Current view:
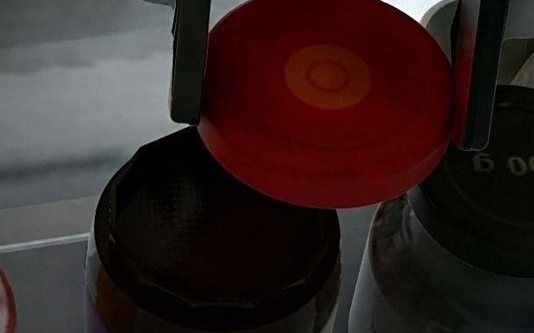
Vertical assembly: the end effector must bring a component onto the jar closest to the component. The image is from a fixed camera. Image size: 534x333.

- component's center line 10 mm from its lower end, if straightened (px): x=327, y=79
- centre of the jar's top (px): x=219, y=210
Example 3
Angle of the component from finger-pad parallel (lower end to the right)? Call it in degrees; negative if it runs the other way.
1.5
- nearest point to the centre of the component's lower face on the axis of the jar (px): x=229, y=129
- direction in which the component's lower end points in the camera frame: [-0.10, 0.65, 0.75]
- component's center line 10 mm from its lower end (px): x=327, y=79
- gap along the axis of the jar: 32.4 mm
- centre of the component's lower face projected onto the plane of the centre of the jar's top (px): x=307, y=187
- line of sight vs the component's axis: 42.1°
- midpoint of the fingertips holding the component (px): x=322, y=152
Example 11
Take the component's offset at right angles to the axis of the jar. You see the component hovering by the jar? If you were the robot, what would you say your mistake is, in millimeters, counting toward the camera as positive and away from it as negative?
-11.8 mm
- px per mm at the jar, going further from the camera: 3.1
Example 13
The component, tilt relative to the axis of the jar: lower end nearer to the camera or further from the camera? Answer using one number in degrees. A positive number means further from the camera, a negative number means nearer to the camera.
-0.7
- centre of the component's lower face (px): x=322, y=106
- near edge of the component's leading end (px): x=309, y=208
